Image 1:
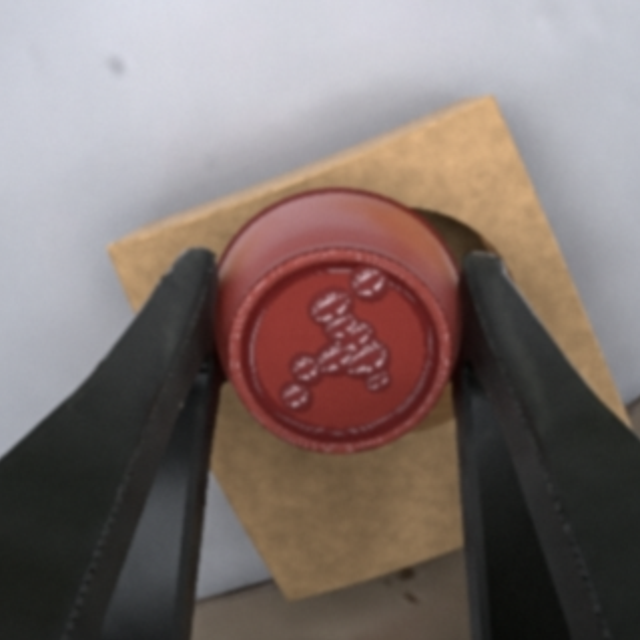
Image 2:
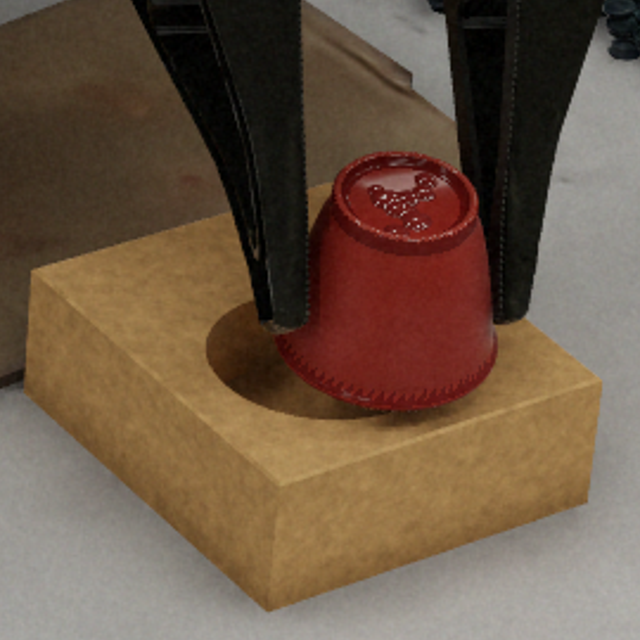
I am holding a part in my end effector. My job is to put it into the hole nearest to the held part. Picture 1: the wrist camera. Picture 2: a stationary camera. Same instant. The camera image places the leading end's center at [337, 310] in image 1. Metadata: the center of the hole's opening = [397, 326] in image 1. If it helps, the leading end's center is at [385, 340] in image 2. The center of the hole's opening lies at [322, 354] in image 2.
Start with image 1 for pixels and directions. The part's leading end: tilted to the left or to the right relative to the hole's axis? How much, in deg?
left, 1.1°

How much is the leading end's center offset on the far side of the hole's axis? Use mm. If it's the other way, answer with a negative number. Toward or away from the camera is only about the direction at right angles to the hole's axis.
-6

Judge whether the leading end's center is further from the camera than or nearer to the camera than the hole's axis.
nearer

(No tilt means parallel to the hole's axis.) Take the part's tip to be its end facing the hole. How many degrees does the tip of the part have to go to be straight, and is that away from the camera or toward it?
6.4°, toward the camera

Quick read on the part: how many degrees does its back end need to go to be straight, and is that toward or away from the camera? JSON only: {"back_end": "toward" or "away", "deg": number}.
{"back_end": "away", "deg": 6.4}
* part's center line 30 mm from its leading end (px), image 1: [339, 351]
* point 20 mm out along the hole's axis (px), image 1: [410, 367]
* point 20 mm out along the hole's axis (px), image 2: [331, 256]
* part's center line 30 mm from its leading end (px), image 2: [404, 202]
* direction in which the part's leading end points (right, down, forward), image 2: [-0.15, 0.76, 0.63]
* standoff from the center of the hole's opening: 5 mm
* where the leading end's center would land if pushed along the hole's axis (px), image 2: [382, 366]
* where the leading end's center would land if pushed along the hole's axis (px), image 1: [337, 301]
